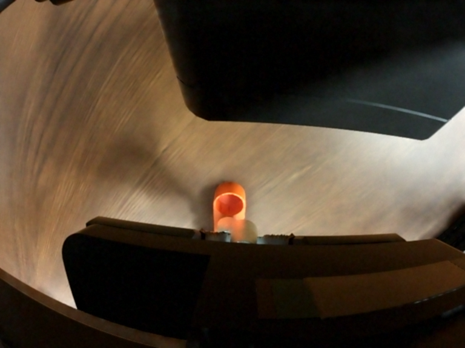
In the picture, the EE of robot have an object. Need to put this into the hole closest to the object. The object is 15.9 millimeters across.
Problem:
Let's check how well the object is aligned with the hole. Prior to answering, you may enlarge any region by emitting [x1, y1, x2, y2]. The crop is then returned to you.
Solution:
[200, 170, 300, 270]
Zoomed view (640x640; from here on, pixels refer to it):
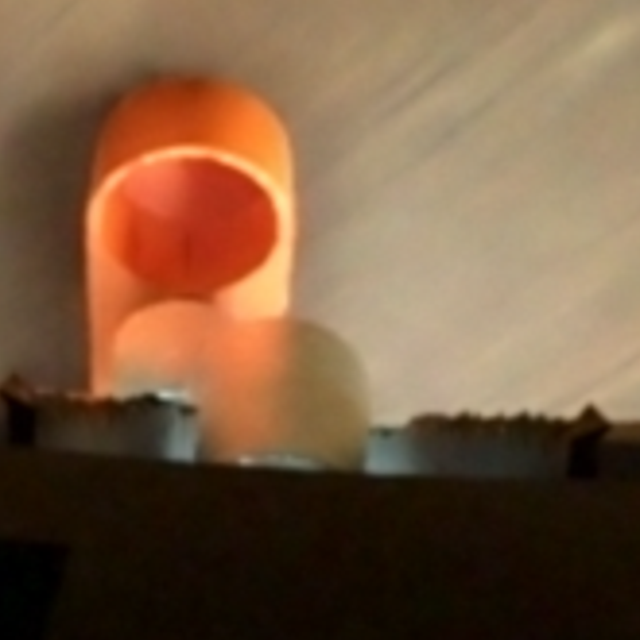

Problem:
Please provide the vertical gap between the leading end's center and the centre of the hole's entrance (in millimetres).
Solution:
12.9 mm

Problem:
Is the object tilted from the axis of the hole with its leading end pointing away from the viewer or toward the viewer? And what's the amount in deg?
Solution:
away, 14°

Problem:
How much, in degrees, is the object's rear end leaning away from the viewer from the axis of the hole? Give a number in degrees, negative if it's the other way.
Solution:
-14

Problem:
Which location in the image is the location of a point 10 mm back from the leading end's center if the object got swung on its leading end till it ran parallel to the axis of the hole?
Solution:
(280, 479)

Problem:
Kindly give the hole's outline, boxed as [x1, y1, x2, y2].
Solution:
[101, 156, 278, 291]

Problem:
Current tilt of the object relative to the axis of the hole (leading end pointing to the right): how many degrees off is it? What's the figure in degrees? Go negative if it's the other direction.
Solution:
2

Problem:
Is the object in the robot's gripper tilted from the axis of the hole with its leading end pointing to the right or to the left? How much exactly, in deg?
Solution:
right, 2°

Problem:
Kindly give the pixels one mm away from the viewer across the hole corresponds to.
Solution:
8.5

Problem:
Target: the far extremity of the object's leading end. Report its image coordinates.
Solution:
(275, 466)

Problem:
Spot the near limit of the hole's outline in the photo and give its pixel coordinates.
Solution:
(188, 155)

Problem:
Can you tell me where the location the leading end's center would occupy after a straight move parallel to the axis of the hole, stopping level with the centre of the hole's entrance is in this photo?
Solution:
(276, 293)

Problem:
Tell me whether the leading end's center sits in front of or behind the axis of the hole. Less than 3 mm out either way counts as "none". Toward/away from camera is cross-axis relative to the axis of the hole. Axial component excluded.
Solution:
behind

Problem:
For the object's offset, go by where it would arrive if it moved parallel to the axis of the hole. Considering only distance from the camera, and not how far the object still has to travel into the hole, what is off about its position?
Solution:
It is too far from the camera

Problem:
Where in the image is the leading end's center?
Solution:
(278, 392)

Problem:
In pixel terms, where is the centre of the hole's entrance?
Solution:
(189, 226)

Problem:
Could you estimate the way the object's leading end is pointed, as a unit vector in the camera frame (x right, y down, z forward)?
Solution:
[0.05, -0.30, 0.95]
